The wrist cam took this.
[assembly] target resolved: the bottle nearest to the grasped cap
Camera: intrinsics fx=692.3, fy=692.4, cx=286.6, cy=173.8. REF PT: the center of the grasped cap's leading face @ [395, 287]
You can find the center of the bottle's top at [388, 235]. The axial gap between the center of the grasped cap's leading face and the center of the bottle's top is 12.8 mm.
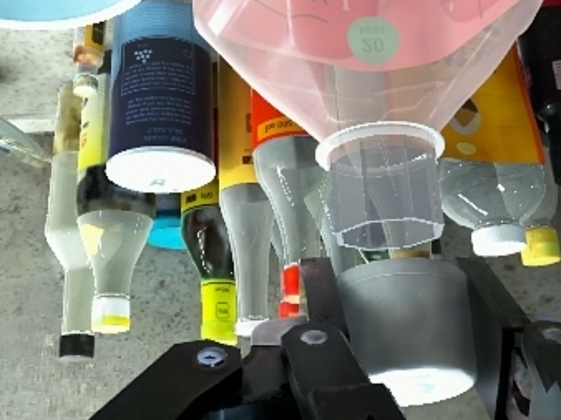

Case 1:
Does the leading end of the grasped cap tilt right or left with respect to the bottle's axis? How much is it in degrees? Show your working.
Leading end at [395, 287]
20 mm back along its center line: [406, 372]
If it were straight, that would be at [404, 376]
The difference has a component of 2.4 px right
At about 4.58 px/mm, that's 2.4 / 4.58 = 0.5 mm
Its rear end leans asin(0.5 / 20) = 1° that way, so its leading end points left
Answer: left, 1 degree

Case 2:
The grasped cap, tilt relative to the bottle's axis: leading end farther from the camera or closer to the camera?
farther
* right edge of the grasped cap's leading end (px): [466, 280]
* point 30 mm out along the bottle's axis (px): [402, 363]
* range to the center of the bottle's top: 16.9 cm
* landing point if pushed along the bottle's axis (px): [389, 235]
